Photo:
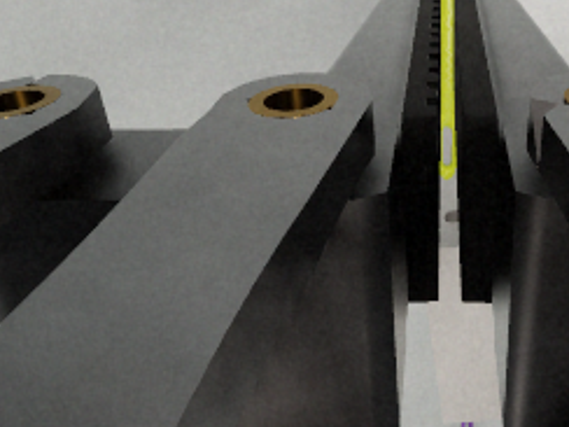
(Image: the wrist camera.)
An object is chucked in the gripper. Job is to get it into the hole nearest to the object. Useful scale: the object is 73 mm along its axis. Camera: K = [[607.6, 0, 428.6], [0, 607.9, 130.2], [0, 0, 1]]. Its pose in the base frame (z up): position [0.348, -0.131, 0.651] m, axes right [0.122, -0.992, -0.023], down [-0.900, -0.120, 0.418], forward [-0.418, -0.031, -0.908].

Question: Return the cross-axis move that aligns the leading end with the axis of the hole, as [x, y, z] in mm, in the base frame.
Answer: [0.4, -1.7, 3.9]
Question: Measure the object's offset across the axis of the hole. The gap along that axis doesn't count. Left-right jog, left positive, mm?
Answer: -1.6 mm
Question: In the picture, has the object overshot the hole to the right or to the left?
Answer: It has overshot to the left.
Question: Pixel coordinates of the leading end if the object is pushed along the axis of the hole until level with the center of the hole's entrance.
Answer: (449, 206)
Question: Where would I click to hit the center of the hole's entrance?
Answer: (458, 216)
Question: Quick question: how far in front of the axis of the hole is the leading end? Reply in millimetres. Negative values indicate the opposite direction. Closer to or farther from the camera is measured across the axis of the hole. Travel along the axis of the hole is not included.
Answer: -4.0
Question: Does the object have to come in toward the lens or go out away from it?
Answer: in
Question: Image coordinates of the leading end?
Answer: (446, 178)
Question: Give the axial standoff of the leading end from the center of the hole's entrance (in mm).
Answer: 6.6 mm
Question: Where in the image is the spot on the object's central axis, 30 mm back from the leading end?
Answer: (447, 36)
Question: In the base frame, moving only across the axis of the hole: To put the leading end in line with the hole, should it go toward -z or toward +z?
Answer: +z
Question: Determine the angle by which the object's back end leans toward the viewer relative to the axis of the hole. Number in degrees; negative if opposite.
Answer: 0
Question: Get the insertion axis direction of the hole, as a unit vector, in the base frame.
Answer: [-0.97, -0.23, 0.00]
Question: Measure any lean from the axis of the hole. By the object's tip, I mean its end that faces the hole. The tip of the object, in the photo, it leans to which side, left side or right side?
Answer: left
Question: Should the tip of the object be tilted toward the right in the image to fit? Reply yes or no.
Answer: yes
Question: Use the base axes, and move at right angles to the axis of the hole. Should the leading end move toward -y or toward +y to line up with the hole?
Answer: -y
